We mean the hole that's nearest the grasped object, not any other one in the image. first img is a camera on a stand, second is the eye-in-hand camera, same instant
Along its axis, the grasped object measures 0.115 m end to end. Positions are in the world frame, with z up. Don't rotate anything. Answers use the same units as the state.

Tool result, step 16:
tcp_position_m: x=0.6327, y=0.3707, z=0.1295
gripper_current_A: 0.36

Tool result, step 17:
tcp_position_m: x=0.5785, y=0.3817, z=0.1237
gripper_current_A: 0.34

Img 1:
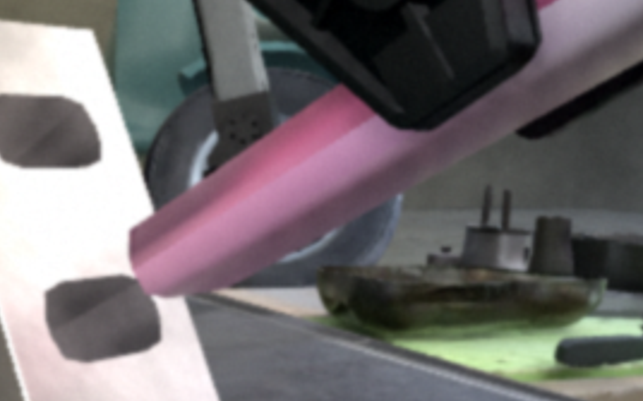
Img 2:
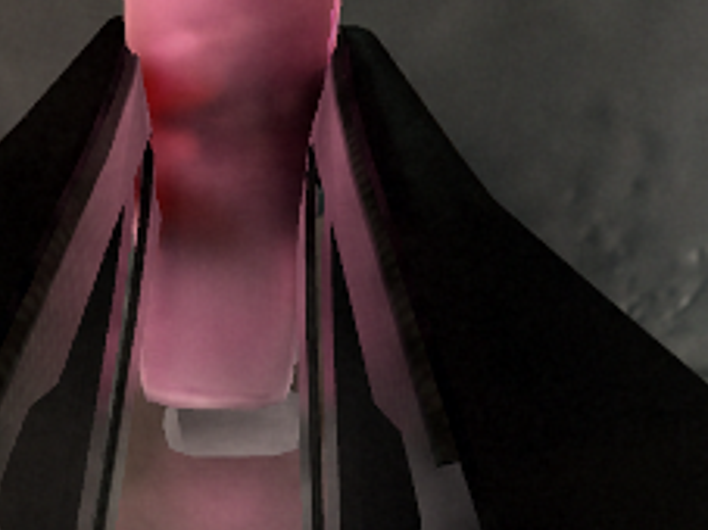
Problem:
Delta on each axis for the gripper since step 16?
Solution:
x=-0.0542, y=0.0110, z=-0.0058
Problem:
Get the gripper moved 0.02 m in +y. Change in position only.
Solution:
x=0.0000, y=0.0200, z=0.0000
